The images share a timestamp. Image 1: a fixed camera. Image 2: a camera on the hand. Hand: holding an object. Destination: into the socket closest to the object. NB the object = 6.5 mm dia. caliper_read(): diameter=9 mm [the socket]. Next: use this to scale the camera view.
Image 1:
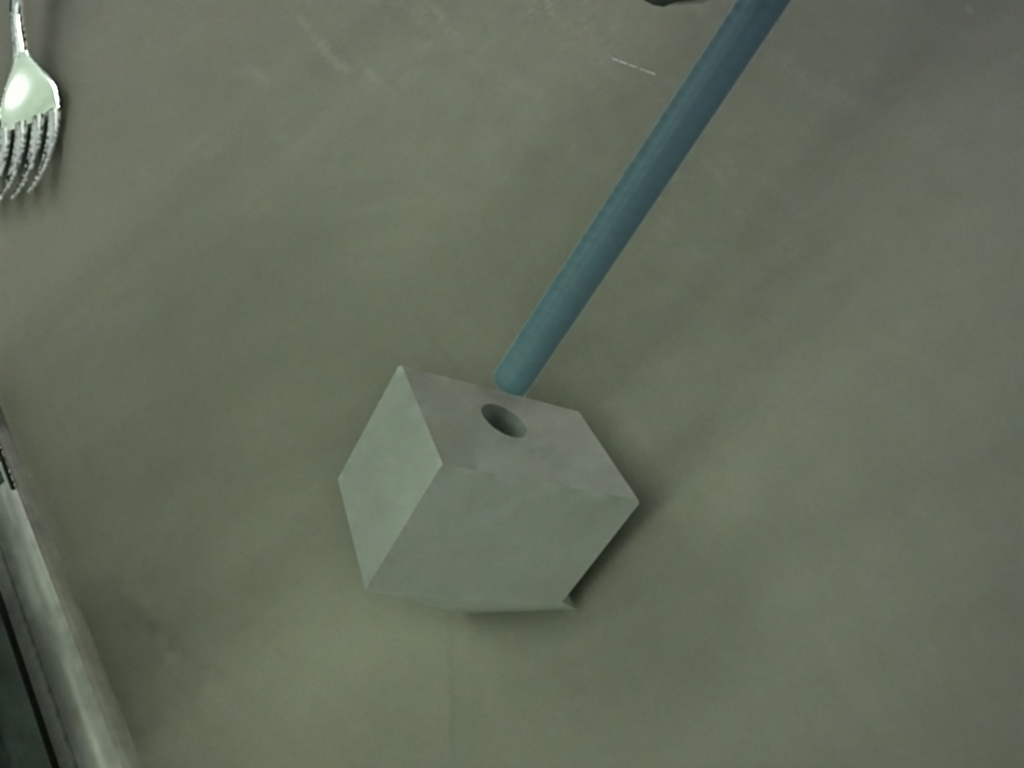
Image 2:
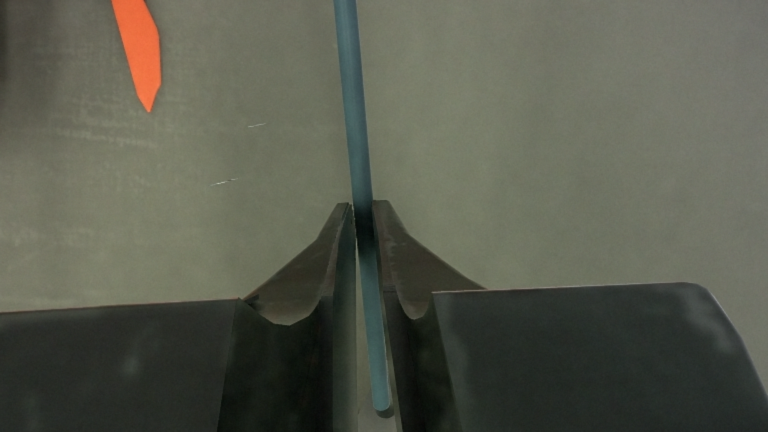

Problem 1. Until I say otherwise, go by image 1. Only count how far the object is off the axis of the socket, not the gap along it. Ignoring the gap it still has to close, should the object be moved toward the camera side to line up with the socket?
No

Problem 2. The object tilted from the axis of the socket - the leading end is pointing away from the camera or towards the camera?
Towards

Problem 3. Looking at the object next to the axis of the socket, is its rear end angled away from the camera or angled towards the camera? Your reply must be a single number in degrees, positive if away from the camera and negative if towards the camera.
+3

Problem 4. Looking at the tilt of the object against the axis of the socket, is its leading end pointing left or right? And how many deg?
Left, 1°

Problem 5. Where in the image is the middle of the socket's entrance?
[504, 420]

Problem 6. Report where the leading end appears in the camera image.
[506, 387]

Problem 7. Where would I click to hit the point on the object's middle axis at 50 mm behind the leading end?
[686, 117]

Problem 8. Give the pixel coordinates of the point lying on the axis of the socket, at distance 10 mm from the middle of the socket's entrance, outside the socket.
[533, 375]

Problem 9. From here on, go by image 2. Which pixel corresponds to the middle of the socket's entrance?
[386, 408]

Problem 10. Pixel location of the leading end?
[381, 405]

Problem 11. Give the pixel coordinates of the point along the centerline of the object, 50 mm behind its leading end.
[372, 310]

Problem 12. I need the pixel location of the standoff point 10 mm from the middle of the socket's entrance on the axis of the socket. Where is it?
[384, 393]

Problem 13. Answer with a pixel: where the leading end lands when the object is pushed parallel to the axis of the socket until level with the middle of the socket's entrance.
[382, 413]

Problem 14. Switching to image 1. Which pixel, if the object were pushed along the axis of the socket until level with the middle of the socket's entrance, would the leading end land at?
[489, 415]

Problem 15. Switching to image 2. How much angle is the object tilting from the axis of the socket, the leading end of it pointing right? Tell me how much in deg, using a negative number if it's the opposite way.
0

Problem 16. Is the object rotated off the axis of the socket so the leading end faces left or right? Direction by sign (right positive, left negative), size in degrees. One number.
0
